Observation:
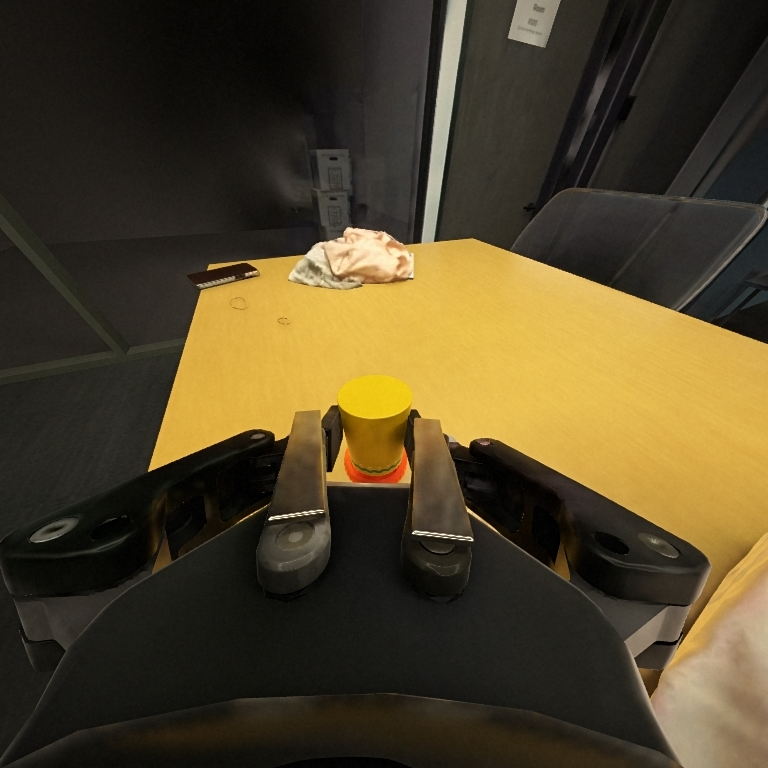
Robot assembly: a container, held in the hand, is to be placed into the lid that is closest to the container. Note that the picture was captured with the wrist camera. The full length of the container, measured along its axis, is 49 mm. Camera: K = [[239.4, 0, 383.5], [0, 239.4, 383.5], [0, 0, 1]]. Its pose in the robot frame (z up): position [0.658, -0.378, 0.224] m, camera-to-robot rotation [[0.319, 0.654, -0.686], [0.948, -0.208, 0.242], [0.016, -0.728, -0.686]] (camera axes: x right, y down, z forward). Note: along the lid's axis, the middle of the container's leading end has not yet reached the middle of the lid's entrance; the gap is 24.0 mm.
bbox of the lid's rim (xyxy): [350, 434, 401, 479]
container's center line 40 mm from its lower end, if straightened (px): [376, 415]
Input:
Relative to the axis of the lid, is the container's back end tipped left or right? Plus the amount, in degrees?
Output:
left, 1 degree
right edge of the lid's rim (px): [401, 454]
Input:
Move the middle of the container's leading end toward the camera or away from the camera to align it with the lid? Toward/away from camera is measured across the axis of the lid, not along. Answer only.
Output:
away
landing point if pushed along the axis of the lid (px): [376, 471]
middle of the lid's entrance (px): [375, 455]
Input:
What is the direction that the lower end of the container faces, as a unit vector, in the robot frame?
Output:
[0.18, -0.04, -0.98]
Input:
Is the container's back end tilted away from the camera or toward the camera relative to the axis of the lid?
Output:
away
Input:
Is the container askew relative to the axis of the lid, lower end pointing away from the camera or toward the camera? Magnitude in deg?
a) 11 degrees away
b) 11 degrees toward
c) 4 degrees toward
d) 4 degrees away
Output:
b
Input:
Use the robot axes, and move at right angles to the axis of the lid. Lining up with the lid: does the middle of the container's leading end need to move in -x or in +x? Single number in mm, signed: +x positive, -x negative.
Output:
-12.7
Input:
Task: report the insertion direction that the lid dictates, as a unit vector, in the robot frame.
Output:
[0.00, 0.00, -1.00]
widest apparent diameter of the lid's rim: 50 px
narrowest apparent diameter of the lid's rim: 45 px
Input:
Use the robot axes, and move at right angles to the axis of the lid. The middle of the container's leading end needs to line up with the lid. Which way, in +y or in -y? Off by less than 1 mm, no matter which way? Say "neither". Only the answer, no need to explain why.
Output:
+y
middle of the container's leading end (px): [376, 454]
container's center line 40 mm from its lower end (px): [375, 406]
